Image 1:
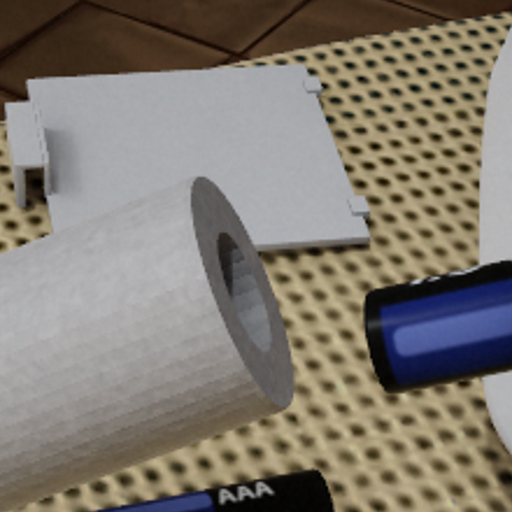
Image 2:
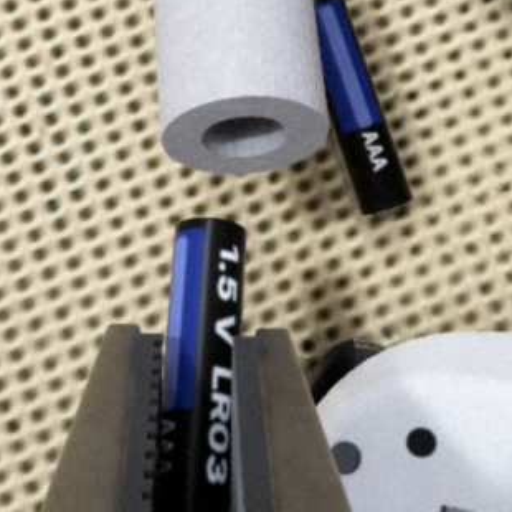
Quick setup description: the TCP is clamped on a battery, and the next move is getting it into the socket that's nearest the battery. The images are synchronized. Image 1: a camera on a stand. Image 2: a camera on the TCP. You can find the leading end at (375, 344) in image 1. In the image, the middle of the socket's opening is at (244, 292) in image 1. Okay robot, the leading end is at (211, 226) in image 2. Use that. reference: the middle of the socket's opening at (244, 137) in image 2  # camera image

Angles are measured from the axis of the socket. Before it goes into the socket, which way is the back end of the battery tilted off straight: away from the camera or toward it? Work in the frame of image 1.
The back end is tilted 3° toward the camera.
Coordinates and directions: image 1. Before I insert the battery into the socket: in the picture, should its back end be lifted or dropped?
Lifted
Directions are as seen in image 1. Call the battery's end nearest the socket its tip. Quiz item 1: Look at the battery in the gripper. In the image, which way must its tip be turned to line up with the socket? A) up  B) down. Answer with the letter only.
B
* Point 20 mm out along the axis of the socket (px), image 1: (432, 219)
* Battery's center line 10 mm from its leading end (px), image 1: (474, 323)
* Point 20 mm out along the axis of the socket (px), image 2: (256, 266)
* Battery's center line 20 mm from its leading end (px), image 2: (201, 364)
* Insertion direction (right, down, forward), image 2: [-0.05, -0.82, 0.57]
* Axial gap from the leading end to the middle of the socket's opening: 10 mm
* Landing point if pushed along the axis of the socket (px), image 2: (206, 162)
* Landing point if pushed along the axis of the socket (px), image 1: (278, 380)
